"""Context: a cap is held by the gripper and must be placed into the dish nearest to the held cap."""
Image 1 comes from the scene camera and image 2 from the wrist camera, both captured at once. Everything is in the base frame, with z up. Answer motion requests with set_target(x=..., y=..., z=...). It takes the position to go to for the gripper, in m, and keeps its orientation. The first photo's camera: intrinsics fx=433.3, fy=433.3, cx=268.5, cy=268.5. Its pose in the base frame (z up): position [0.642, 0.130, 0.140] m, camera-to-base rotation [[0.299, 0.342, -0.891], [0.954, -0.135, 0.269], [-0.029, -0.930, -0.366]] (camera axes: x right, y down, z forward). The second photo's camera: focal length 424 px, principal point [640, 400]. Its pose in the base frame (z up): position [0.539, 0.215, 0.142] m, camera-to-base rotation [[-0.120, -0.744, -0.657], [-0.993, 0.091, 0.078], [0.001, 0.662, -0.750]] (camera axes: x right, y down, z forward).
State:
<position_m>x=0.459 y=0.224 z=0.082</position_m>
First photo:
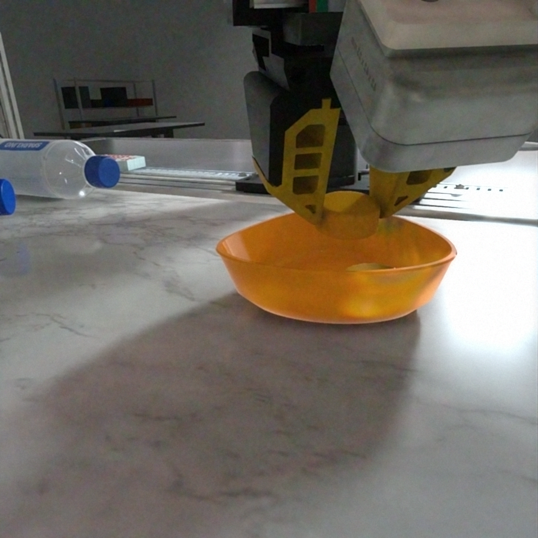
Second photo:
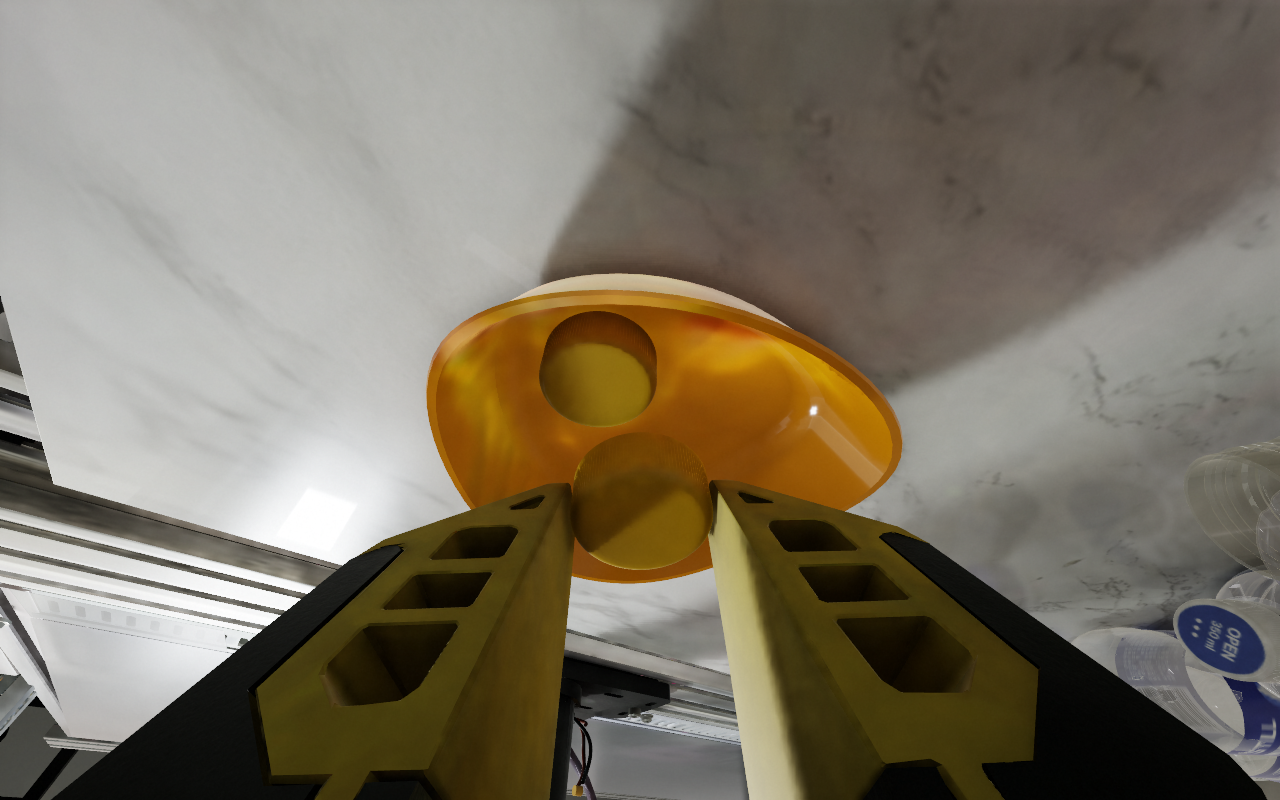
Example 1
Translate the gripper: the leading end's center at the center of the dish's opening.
set_target(x=0.452, y=0.220, z=0.075)
